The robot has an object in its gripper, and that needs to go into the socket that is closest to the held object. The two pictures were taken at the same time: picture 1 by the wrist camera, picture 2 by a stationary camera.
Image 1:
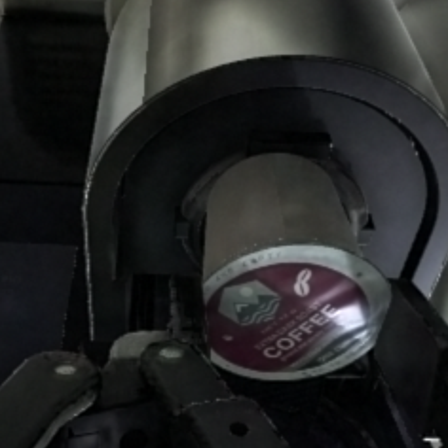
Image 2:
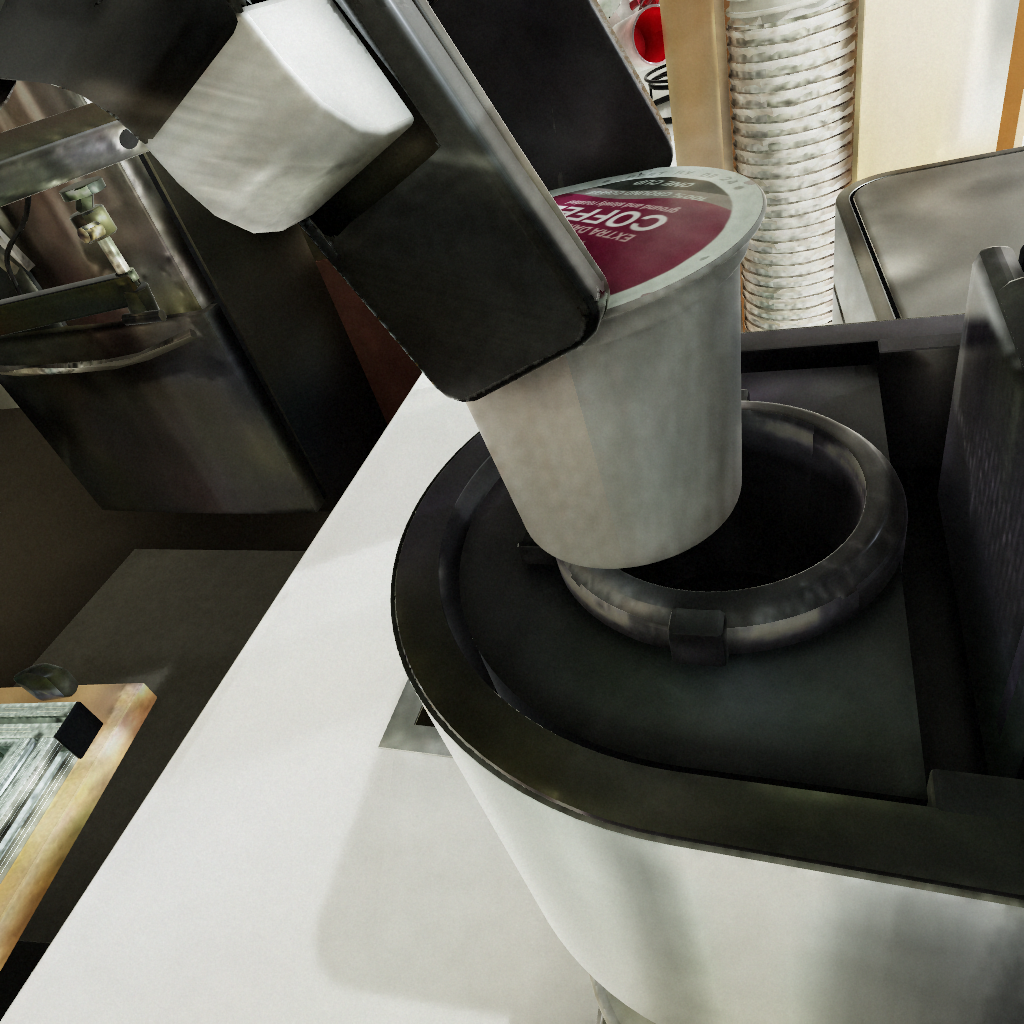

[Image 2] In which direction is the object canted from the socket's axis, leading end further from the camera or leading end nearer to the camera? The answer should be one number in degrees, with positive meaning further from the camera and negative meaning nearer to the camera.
-1
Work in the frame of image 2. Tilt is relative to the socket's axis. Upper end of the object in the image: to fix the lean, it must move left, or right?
right
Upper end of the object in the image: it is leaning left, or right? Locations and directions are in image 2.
left
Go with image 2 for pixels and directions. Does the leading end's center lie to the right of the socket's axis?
No
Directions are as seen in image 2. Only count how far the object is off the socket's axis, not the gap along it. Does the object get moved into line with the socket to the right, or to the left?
right
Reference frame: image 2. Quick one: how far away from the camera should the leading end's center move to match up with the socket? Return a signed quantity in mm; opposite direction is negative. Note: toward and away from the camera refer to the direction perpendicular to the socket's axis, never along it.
0
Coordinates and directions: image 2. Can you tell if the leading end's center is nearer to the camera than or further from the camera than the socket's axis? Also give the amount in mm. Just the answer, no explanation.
0 mm
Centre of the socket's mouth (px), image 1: (274, 235)
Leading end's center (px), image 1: (270, 204)
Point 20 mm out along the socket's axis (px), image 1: (280, 282)
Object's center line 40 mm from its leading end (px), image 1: (287, 305)
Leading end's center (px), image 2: (628, 493)
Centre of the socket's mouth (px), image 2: (714, 487)
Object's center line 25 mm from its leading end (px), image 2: (598, 366)
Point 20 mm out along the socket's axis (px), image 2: (703, 387)
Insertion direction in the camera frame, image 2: [0.25, 0.74, 0.62]
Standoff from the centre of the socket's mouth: 2 mm
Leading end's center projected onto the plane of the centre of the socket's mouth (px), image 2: (630, 500)
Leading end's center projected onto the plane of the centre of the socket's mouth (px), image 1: (270, 200)
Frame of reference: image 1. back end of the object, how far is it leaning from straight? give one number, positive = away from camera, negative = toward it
-2°
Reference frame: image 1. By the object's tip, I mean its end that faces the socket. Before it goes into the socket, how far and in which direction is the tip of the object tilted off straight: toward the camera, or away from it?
2° away from the camera
